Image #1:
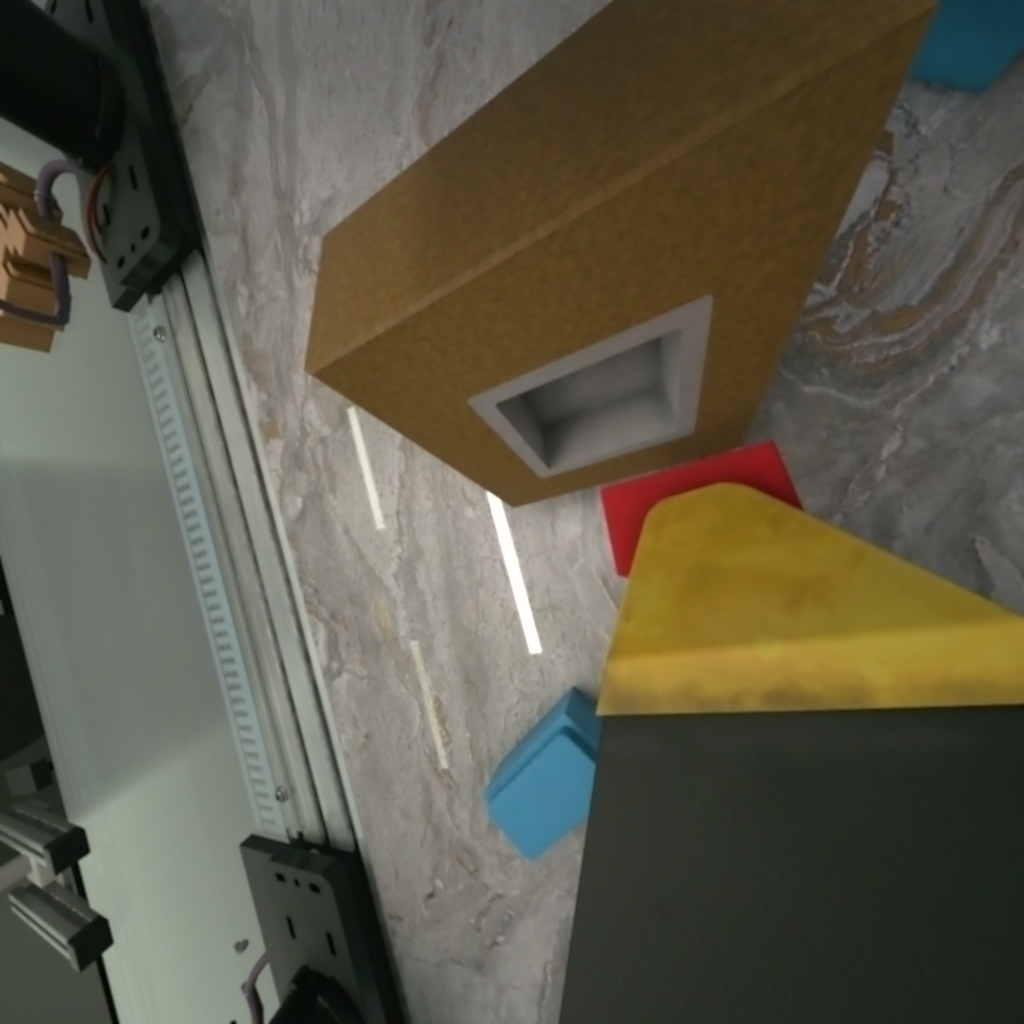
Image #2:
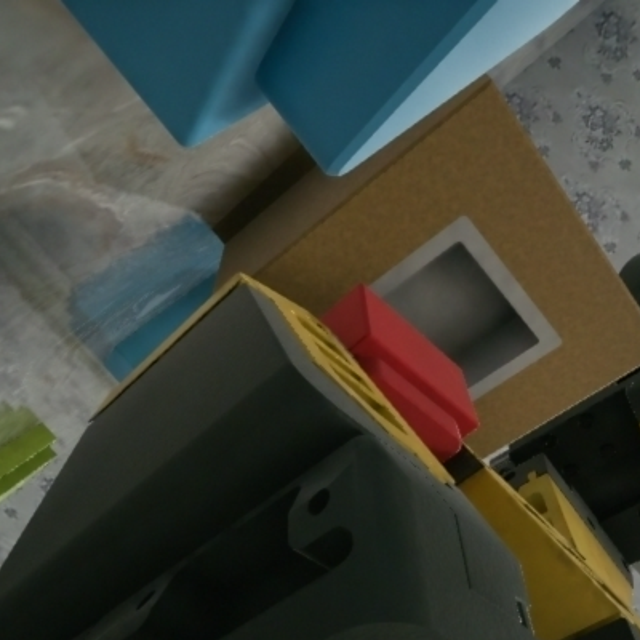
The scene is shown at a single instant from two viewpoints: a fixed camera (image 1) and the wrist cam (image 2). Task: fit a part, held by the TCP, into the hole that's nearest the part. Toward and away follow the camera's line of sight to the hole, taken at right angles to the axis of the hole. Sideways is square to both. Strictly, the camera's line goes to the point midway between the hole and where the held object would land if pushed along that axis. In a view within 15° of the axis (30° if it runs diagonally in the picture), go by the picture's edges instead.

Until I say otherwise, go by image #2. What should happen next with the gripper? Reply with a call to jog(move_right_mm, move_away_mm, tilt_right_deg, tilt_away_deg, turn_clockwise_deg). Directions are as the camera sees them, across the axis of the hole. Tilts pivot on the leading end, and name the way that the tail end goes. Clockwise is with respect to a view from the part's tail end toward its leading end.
jog(19.5, 6.1, -1, 0, 5)

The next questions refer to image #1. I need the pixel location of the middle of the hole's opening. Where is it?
(596, 419)

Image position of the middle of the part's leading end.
(681, 490)

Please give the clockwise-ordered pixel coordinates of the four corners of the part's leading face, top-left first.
(598, 488), (775, 438), (753, 492), (627, 521)

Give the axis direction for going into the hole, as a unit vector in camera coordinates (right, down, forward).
[-0.11, -0.93, 0.34]

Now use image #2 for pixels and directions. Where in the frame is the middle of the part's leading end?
(360, 374)

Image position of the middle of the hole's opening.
(440, 336)

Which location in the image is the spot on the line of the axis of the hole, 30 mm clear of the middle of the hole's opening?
(463, 416)

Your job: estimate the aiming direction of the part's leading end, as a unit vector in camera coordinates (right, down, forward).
[-0.09, -0.59, 0.80]

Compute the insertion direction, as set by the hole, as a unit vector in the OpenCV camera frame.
[-0.07, -0.60, 0.80]

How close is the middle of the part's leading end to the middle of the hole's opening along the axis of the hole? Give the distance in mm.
17 mm

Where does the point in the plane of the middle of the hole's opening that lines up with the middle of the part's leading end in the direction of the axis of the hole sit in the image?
(356, 331)

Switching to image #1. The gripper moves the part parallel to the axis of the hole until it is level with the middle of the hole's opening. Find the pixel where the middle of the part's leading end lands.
(662, 429)
